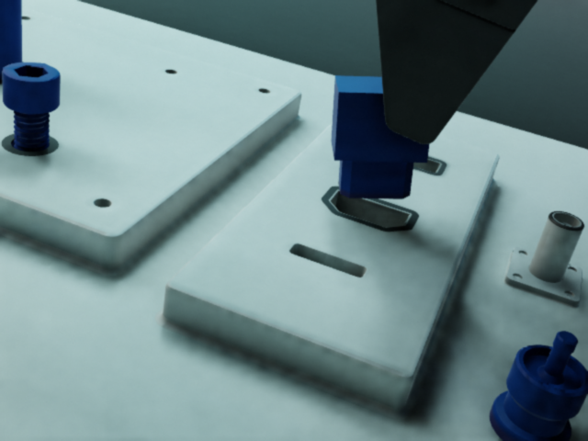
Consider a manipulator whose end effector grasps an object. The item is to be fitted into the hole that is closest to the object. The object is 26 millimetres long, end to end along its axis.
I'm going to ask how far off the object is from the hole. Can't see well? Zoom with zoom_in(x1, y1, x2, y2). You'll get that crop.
zoom_in(290, 40, 490, 240)
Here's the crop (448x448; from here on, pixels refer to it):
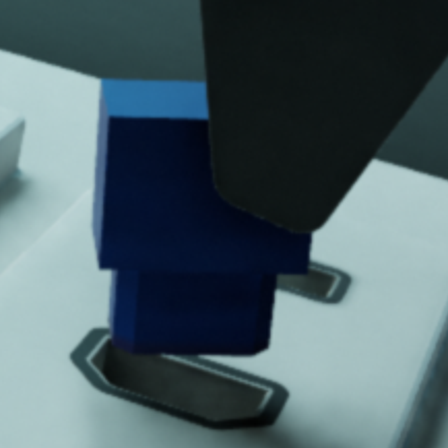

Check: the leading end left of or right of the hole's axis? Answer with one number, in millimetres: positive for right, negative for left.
0

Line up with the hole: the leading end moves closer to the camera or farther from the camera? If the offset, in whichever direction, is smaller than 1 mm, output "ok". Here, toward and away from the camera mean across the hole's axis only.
ok

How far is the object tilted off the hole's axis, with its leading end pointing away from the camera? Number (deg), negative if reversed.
-1

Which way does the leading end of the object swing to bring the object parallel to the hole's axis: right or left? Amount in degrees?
Left, 8 degrees

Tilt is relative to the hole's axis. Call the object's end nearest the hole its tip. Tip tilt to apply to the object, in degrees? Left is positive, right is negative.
+8°
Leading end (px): (188, 339)
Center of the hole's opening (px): (175, 381)
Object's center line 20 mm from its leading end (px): (204, 159)
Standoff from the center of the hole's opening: 5 mm
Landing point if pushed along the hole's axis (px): (177, 382)
